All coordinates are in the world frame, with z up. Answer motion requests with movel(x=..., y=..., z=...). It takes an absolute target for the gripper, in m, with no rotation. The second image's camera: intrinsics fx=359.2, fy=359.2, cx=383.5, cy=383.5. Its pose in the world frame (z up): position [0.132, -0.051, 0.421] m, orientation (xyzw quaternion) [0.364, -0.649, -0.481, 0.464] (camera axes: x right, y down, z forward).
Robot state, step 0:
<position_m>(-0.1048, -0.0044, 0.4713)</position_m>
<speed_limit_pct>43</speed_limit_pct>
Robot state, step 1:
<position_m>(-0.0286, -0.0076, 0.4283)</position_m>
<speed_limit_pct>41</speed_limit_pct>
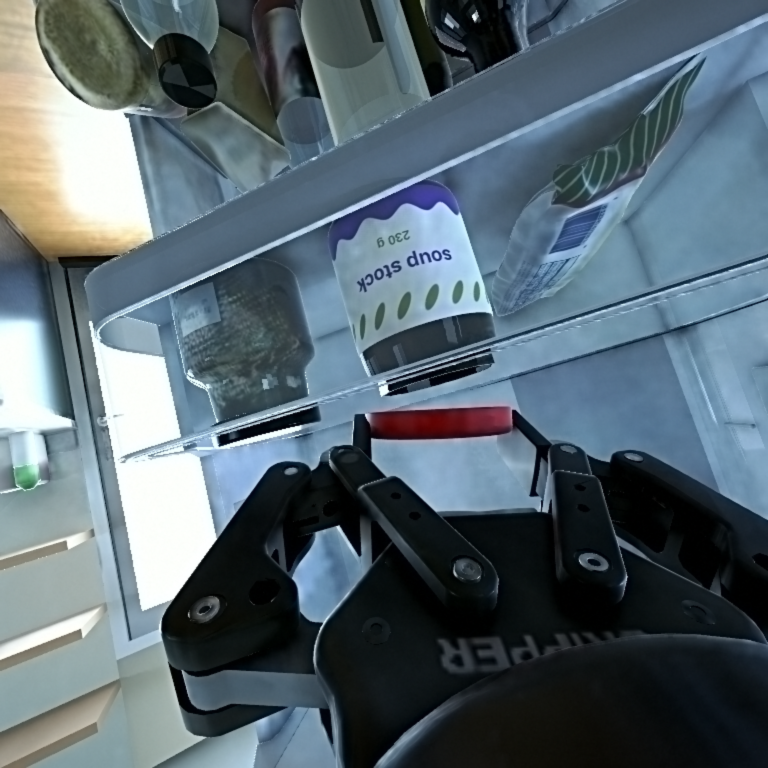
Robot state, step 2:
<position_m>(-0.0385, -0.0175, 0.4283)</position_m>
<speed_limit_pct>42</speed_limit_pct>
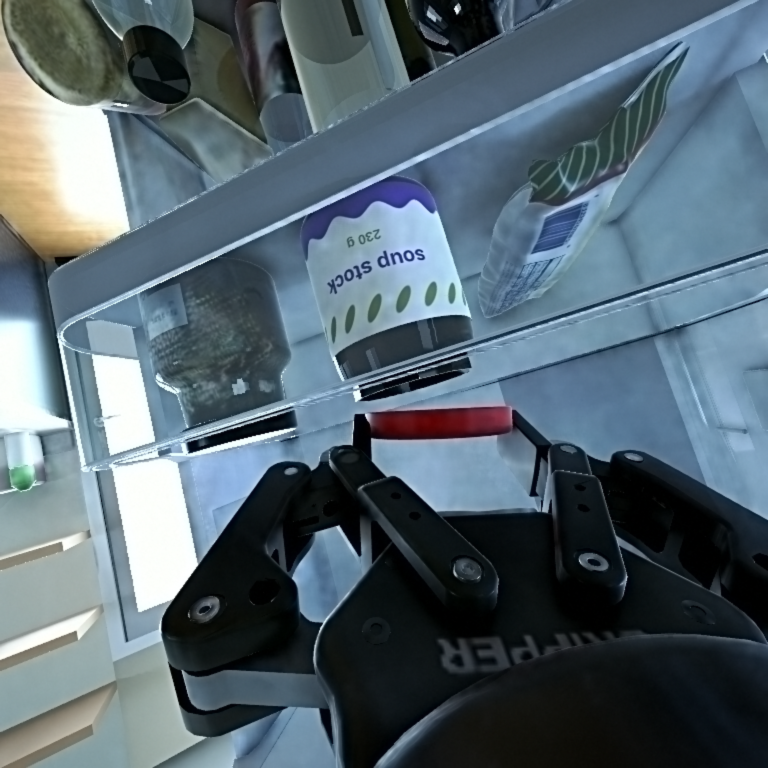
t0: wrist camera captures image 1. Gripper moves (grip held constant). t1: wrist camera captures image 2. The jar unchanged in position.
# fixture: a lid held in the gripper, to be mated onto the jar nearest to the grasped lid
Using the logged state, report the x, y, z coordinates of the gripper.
(-0.0385, -0.0175, 0.4283)

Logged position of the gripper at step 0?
(-0.1048, -0.0044, 0.4713)
